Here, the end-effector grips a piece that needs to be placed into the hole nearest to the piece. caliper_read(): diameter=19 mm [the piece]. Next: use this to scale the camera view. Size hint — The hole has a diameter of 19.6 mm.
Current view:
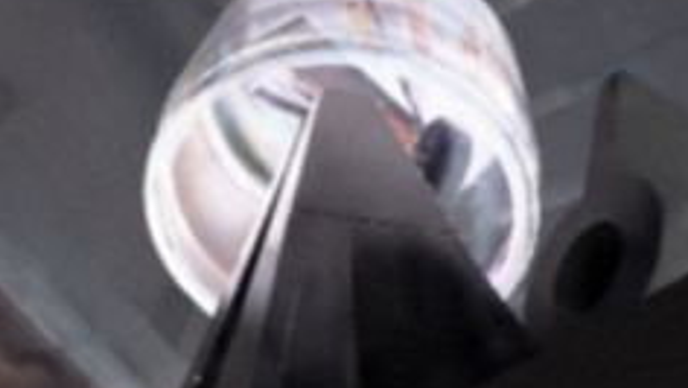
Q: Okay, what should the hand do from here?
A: Swing the piece's rear end 6 deg up in the image and 5 deg away from the camera, pivoting on its leading end. Move the piece 3.3 mm down in the image and 8.8 mm toward the camera. Then push it straight in.
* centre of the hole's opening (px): (586, 268)
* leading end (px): (446, 171)
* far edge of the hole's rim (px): (563, 255)
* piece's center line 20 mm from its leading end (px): (352, 131)
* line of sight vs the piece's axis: 67 deg
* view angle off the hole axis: 60 deg
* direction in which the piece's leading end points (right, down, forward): [0.88, 0.37, 0.29]
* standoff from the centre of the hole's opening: 30.2 mm
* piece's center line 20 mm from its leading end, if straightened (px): (355, 120)
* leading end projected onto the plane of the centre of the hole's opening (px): (574, 242)
